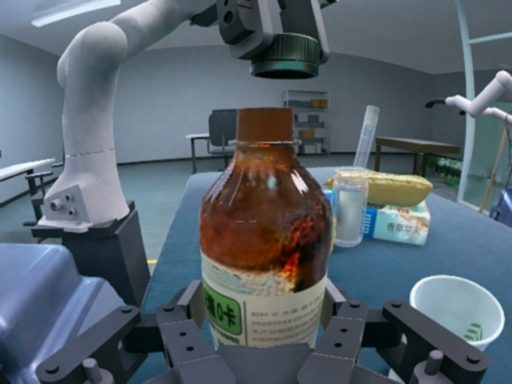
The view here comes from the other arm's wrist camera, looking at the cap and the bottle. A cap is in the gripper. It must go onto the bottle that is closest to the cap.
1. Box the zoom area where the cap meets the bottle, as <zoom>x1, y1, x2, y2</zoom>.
<zoom>220, 0, 360, 140</zoom>
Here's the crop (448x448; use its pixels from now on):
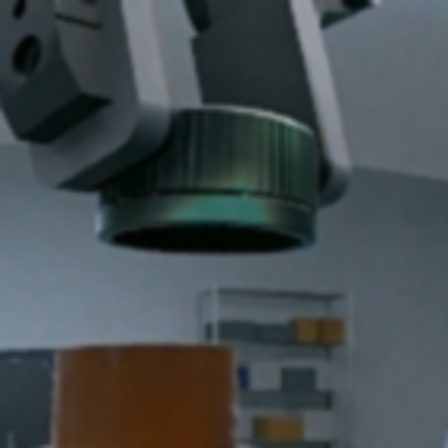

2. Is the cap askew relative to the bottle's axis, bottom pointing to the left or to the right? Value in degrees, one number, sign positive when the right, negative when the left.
-1

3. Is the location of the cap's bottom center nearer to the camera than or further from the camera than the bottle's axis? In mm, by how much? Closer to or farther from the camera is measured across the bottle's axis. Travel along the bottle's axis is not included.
Can't tell exactly from this view: somewhere between 19.0 mm nearer and 9.0 mm further. A closer look or another angle would help.

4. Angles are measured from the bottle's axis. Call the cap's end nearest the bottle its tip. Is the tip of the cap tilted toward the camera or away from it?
away

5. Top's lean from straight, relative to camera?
2° toward the camera.

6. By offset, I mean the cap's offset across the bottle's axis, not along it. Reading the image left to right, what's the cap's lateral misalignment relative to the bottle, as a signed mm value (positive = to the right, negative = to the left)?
+8.7 mm
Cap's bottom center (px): [206, 240]
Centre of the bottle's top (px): [146, 349]
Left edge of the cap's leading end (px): [97, 240]
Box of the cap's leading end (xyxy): [96, 221, 316, 255]
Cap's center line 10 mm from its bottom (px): [206, 173]
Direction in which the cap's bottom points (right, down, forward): [0.00, 0.95, 0.30]
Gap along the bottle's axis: 15.8 mm
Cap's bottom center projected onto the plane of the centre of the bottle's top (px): [208, 349]
